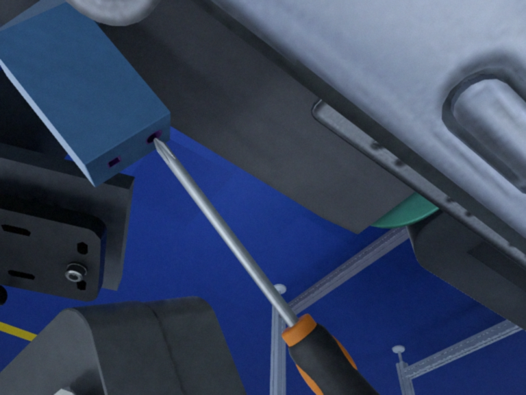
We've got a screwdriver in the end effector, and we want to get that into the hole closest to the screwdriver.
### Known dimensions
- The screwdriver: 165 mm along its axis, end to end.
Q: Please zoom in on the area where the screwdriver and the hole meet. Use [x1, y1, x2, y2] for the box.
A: [110, 100, 210, 200]
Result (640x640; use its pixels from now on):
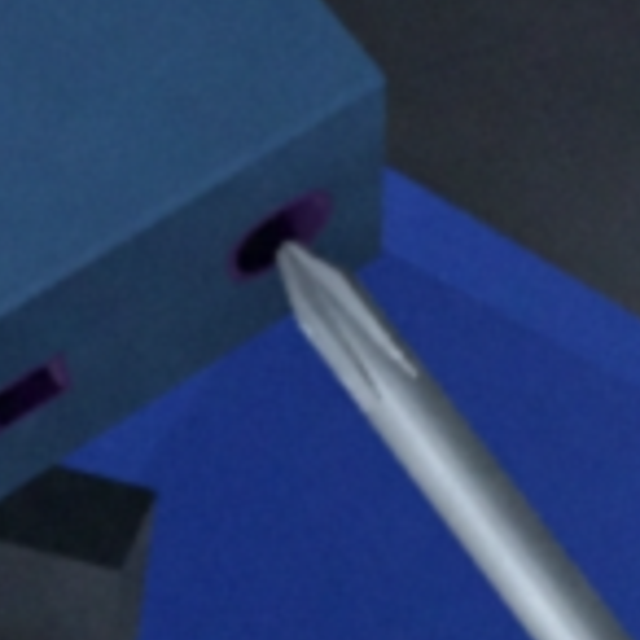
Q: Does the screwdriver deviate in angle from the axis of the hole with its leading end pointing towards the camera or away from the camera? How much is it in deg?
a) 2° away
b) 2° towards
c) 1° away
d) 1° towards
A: a
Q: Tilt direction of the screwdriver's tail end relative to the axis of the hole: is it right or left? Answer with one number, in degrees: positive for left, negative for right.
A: 2
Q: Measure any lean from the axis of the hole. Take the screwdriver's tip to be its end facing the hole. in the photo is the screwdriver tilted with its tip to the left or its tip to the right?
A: right
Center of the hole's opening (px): [279, 236]
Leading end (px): [287, 247]
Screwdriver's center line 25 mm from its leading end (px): [551, 598]
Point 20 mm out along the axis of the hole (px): [503, 507]
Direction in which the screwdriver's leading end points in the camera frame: [-0.61, -0.78, 0.15]
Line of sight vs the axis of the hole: 68°
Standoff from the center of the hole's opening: 1.0 mm
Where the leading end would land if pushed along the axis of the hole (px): [276, 233]
